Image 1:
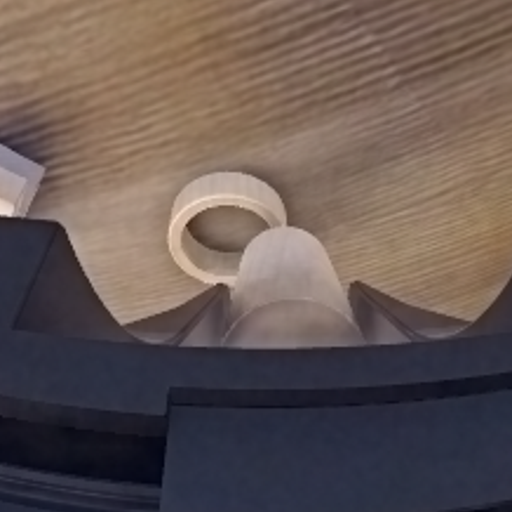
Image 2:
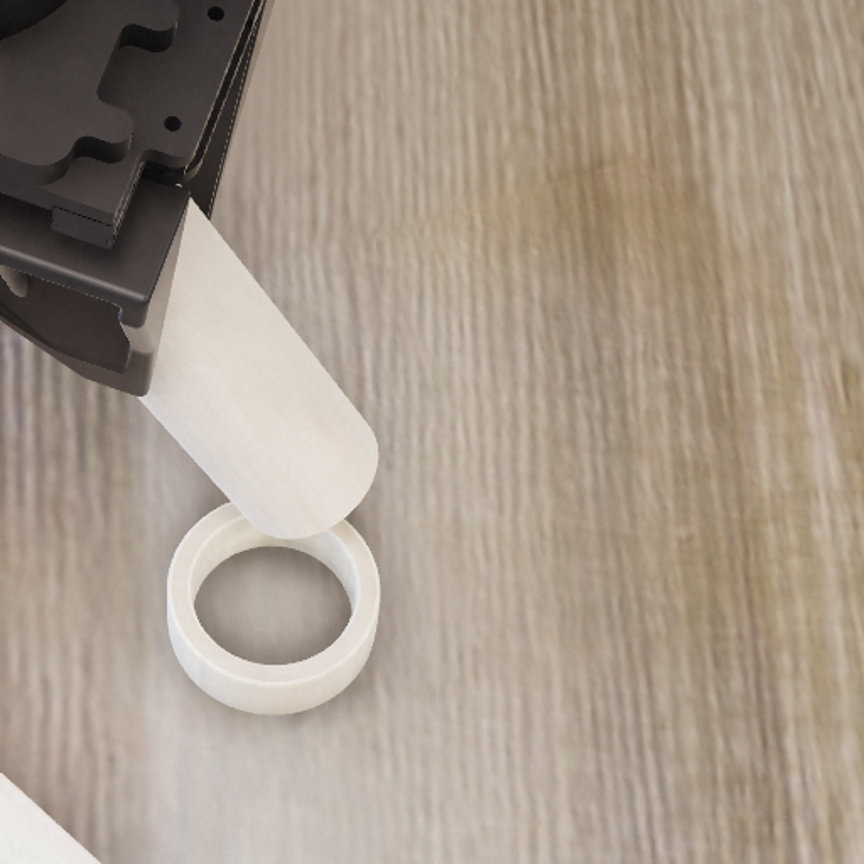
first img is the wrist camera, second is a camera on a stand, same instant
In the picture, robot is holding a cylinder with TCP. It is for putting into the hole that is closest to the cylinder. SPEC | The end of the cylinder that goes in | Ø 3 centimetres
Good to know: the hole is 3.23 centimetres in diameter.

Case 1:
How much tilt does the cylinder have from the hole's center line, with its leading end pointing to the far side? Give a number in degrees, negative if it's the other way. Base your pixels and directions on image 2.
-5
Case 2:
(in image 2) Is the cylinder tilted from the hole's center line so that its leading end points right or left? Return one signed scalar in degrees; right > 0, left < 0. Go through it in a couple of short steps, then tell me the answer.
Leading end at [308, 473]
50 mm back along its center line: [189, 329]
If it were straight, that would be at [318, 340]
The difference has a component of 131.2 px left
At about 5.58 px/mm, that's 131.2 / 5.58 = 23.5 mm
Its tail end leans asin(23.5 / 50) = 28° that way, so its leading end points right
Answer: 28
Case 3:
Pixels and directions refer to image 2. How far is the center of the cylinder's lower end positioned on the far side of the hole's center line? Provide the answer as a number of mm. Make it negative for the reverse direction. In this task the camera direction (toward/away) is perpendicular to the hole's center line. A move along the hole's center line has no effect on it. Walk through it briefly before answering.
Image 2: leading end at [308, 473], hole at [273, 586]
Image 1: leading end at [285, 269], hole at [227, 243]
Let g be the gap along the axis, d the offset away from image 2's camera, and s the offset to the right in image 2
s ≈ 5.4 mm
In image 2 it looks 22.6 mm out along the axis: 0.43 g + 0.9 d - 0.01 s = 22.6
In image 1 it looks 8.3 mm out along the axis: 0.63 g - 0.24 d + 0.74 s = 8.3
Solving: g = 13.9 mm, d = 18.5 mm
Answer: 18.5
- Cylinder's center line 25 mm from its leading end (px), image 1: [286, 288]
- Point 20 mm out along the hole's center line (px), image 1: [226, 281]
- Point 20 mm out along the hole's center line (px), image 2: [276, 541]
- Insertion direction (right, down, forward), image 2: [-0.08, 0.49, 0.87]
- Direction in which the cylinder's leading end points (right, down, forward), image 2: [0.40, 0.53, 0.75]
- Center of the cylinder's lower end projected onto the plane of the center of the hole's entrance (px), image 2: [306, 505]
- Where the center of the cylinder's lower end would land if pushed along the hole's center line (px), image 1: [282, 244]
